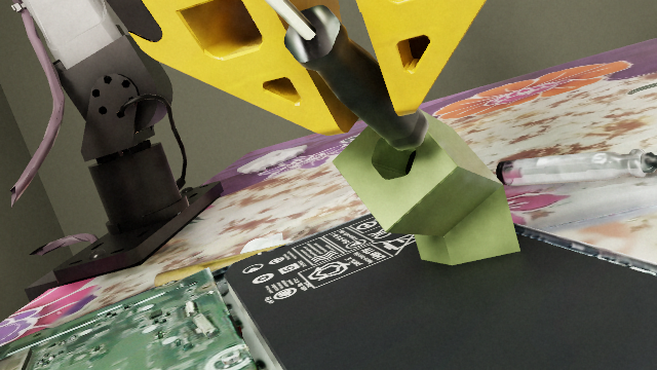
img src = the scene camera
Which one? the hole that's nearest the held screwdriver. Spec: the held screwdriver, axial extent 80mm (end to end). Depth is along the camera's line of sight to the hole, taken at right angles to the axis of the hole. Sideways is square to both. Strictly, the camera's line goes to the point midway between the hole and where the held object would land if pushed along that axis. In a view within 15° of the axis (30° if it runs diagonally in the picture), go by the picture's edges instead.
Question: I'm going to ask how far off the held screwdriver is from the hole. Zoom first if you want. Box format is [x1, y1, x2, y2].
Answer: [310, 20, 570, 280]
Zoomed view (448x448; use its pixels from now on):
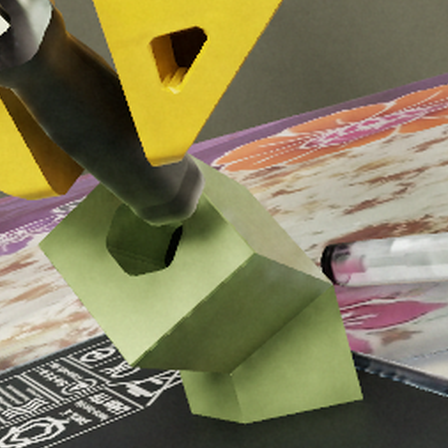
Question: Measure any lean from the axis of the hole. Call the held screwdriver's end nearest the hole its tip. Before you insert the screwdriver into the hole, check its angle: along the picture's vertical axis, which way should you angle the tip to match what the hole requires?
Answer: Up
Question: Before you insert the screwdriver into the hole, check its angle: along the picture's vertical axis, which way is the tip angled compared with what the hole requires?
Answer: Down
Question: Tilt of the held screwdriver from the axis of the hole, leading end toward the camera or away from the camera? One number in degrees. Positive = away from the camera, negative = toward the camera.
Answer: 1
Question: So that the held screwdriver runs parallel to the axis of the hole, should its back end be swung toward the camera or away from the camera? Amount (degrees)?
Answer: 1 degree away
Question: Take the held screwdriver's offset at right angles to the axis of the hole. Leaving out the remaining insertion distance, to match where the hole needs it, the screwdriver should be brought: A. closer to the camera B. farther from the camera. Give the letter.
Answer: B
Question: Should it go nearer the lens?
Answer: No
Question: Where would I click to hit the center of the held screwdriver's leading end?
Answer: [170, 193]
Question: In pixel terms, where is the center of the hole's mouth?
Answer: [143, 235]
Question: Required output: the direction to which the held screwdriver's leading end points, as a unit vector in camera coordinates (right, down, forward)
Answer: [0.40, 0.21, 0.89]
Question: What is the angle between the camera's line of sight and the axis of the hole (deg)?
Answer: 24
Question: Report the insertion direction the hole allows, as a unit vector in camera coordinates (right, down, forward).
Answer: [0.47, 0.09, 0.88]
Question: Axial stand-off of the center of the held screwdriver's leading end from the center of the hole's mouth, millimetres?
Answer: 9.6 mm
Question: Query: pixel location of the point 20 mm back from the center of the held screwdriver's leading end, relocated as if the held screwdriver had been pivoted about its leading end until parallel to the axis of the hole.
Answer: [106, 163]
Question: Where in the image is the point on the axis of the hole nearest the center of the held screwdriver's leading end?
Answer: [115, 226]
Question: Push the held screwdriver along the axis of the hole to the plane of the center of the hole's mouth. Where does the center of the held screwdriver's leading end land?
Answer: [196, 204]
